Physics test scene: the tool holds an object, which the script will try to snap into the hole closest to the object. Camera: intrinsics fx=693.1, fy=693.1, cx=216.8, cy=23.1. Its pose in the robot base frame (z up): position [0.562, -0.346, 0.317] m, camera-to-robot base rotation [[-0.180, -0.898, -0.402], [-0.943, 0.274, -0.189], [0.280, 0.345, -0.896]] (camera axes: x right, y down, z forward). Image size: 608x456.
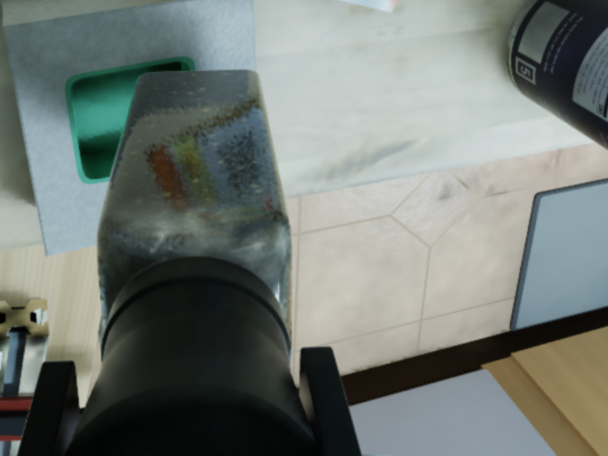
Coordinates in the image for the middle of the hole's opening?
(136,121)
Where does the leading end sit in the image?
(200,123)
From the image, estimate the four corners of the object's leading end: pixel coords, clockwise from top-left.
(136,71), (259,67), (261,173), (143,177)
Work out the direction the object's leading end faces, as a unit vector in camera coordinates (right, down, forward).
[-0.01, -0.29, 0.96]
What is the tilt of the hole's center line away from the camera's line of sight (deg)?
30
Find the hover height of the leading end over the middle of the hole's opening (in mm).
21
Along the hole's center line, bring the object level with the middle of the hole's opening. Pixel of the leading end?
(188,102)
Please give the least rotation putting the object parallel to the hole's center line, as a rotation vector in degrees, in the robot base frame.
[14, -7, 0]
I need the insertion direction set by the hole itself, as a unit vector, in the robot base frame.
[0.00, 0.00, -1.00]
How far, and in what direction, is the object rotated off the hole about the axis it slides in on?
2 degrees clockwise
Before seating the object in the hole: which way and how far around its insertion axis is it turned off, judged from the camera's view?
clockwise 2°
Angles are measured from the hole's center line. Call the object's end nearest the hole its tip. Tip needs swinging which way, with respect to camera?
Toward the camera.
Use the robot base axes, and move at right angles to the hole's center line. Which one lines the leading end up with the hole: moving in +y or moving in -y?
+y
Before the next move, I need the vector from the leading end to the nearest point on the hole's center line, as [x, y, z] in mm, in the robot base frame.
[-1.4, 25.2, 0.0]
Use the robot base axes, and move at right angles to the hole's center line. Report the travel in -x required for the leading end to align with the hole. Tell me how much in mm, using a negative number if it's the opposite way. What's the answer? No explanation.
1
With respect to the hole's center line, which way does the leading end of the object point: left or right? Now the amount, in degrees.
13° right
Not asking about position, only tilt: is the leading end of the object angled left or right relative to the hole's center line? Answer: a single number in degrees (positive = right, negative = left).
13
